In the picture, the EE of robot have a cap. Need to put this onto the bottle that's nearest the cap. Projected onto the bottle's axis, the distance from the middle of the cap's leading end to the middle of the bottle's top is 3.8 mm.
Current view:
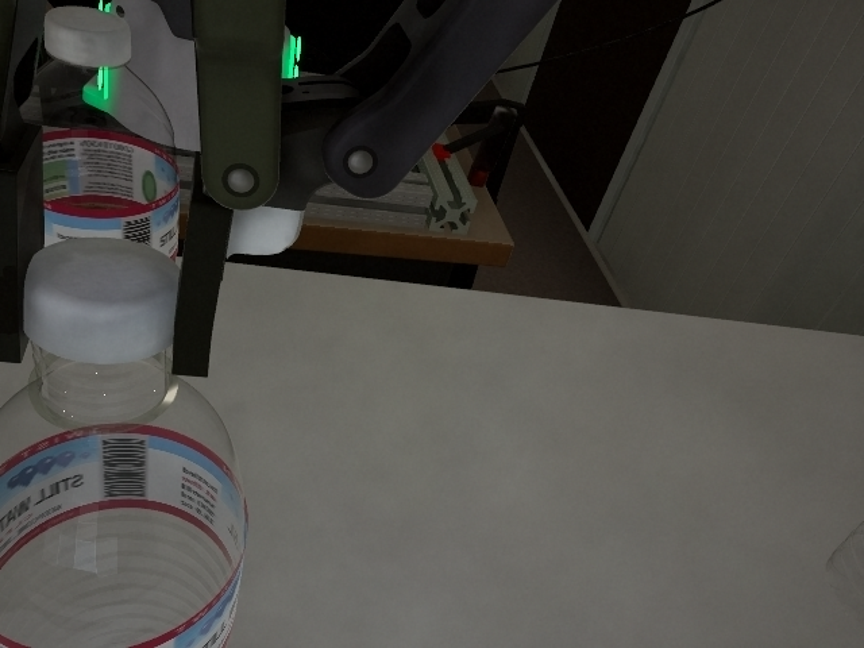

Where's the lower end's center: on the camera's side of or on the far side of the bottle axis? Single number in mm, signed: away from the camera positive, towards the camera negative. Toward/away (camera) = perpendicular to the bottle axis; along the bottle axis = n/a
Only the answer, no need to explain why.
2.2
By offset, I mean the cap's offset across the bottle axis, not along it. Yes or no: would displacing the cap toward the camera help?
Yes
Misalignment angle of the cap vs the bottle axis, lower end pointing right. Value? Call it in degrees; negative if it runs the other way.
-3
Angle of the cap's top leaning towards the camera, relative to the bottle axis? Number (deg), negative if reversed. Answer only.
-6
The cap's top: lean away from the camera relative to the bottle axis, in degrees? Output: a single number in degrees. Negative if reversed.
6
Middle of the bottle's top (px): [105, 343]
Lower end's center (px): [105, 321]
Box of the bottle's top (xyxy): [39, 307, 166, 384]
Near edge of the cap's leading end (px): [106, 365]
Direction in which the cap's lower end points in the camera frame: [-0.26, 0.83, 0.50]
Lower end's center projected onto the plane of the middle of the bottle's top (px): [105, 336]
